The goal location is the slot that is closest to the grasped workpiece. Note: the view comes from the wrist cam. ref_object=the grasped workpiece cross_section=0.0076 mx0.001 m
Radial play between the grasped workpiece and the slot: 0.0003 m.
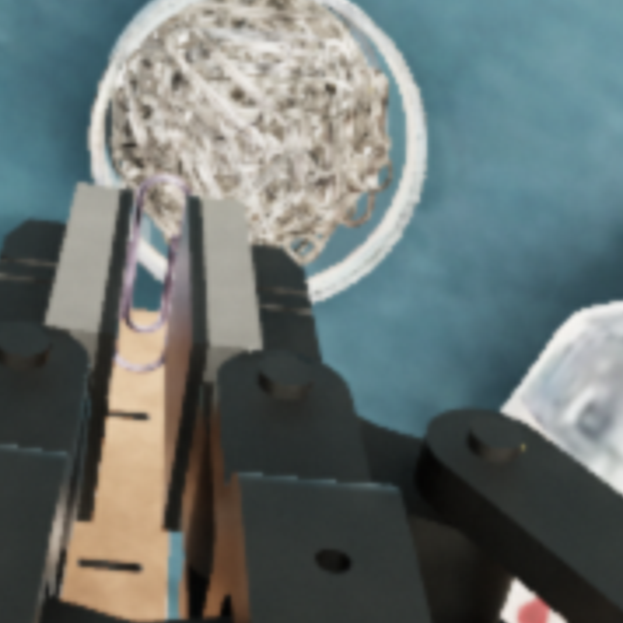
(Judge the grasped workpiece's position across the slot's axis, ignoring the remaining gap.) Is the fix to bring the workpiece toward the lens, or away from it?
Toward the lens, 5 mm.
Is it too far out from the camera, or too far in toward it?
Too far out from the camera, 5 mm.
